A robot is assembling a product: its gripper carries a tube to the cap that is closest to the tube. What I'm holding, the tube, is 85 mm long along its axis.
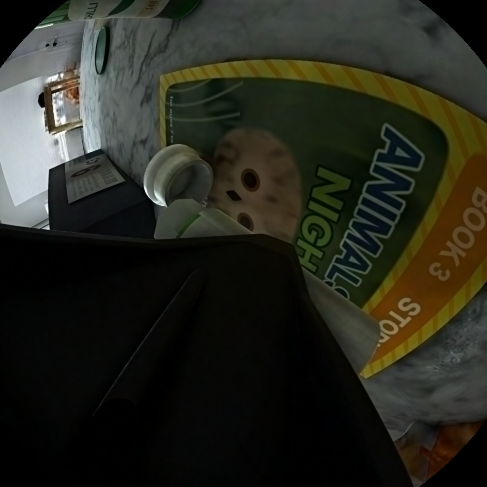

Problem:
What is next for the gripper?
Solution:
Tilt the tube's tail end 2° down in the image, pivoting on its leading end. Move the tube 16 mm up in the image and 6 mm away from the camera. Then slide it straight in.

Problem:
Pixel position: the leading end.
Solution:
(176, 222)

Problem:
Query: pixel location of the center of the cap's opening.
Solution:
(190, 188)

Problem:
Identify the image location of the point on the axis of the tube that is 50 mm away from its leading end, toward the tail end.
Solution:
(273, 299)

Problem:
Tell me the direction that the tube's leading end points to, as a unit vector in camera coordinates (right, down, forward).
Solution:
[-0.77, -0.55, 0.33]

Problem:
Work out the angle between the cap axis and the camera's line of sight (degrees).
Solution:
48°

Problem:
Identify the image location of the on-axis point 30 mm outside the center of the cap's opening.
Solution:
(236, 221)

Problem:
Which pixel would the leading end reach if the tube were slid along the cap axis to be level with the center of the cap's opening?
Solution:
(162, 209)
